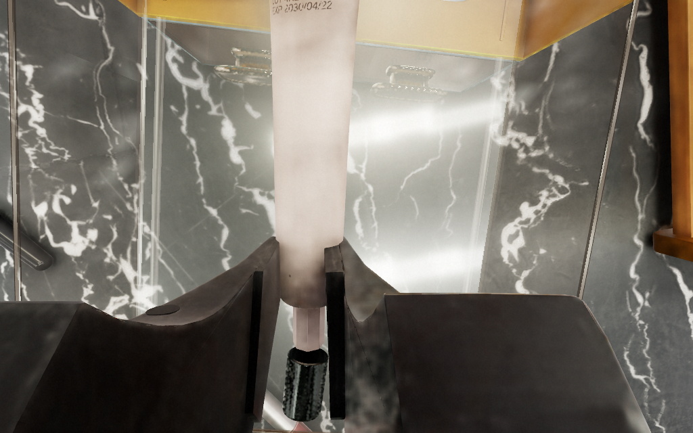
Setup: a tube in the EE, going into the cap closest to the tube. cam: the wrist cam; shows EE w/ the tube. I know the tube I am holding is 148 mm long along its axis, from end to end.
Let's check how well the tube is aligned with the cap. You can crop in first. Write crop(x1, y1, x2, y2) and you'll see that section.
crop(230, 230, 390, 390)
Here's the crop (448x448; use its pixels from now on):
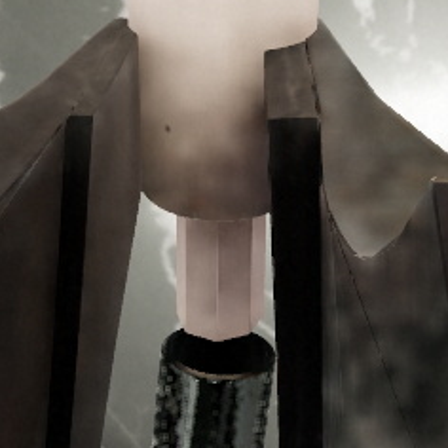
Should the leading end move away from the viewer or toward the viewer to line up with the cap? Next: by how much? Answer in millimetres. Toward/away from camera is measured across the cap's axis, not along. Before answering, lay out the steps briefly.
Leading end at (220, 313), cap at (219, 350)
Gap along the axis ≈ 5.0 mm
Pushed straight in, it lands at (216, 344)
Its miss has a component of 5.1 px away from the viewer
Scale that way ≈ 3.25 px/mm
Offset = 5.1 / 3.25 = 1.6 mm
Answer: Toward, 1.6 mm
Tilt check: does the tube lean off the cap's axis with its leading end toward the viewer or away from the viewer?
Away
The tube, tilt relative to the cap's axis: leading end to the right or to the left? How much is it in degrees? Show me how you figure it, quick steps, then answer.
Leading end at (220, 313)
30 mm back along its center line: (222, 134)
If it were straight, that would be at (242, 121)
The difference has a component of 18.6 px to the left
At about 6.89 px/mm, that's 18.6 / 6.89 = 2.7 mm
Its rear end leans asin(2.7 / 30) = 5° that way, so its leading end points to the right
Answer: Right, 5°
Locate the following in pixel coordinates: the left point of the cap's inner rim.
(170, 345)
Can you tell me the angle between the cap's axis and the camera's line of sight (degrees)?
62°
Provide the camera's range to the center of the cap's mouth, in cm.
16.7 cm
